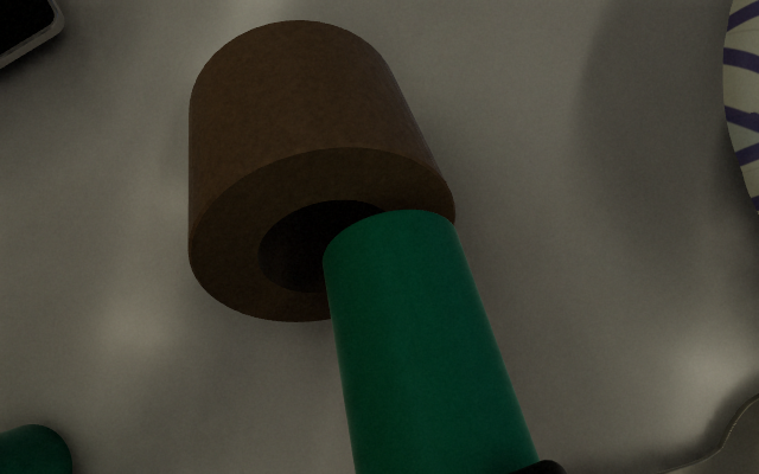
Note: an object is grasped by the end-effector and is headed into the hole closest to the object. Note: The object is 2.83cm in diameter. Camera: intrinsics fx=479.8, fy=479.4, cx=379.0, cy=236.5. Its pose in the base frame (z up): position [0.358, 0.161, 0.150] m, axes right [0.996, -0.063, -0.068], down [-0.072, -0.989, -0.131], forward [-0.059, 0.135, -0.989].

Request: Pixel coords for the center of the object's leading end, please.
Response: (390, 251)
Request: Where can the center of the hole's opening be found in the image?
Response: (330, 251)
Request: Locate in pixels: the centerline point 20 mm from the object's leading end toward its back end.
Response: (413, 341)
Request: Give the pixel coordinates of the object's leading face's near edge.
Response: (382, 211)
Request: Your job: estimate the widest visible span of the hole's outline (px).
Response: 144 px
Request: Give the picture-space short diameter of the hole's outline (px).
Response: 89 px
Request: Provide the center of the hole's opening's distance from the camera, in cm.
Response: 9.9 cm
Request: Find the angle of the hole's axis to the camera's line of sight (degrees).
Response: 51.6 degrees
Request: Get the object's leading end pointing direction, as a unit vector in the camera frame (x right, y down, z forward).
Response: [-0.20, -0.80, 0.56]
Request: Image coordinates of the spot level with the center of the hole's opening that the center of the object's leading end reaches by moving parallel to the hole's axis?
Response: (386, 240)
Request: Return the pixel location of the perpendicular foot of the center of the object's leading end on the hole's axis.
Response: (333, 262)
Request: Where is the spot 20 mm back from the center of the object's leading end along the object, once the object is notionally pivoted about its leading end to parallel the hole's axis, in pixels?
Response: (419, 336)
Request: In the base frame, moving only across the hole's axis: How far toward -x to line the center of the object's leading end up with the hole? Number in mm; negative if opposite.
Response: 12
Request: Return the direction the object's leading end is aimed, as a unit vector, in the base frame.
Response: [-0.17, 0.88, -0.44]
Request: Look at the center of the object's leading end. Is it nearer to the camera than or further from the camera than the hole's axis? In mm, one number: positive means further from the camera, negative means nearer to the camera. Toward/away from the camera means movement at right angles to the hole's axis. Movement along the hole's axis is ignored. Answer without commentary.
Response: 2
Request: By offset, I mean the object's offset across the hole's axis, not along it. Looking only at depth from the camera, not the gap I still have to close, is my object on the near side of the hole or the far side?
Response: It's on the far side.
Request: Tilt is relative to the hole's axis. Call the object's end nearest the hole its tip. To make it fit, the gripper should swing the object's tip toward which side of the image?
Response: Left
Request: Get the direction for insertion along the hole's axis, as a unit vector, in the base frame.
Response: [-0.23, 0.84, -0.50]
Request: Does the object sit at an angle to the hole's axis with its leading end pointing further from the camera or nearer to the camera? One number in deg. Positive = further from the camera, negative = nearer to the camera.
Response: -4.3
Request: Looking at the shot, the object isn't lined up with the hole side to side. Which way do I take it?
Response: Left
